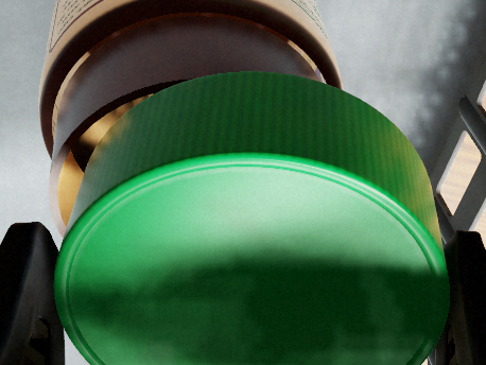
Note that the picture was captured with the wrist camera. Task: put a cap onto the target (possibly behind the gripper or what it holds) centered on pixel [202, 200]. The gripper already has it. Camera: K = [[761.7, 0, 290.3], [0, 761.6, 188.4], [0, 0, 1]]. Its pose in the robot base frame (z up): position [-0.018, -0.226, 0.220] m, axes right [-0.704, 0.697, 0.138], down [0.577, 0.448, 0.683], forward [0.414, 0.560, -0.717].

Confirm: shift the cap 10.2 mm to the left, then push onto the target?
Not yet. Swing the cap's tail end 8° to the right and 5° further from the camera, pivoting on its leading end. Then make that move, and push it straight on.
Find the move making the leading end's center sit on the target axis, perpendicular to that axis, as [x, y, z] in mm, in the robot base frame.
[7.2, -7.3, 0.0]
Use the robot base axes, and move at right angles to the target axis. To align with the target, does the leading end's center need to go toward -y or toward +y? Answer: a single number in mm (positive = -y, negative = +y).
7.3
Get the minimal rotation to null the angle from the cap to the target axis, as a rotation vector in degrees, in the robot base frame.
[-9, -2, 0]
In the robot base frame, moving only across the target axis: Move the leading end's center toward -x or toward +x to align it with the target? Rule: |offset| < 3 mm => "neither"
+x
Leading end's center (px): (257, 224)
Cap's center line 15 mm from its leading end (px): (254, 279)
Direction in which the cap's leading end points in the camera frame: [0.01, -0.62, 0.78]
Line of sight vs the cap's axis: 41°
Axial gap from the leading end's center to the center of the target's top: 7.9 mm
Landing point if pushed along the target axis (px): (253, 196)
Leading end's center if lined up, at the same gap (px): (204, 229)
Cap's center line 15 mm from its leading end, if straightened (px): (266, 284)
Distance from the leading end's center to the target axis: 10.3 mm
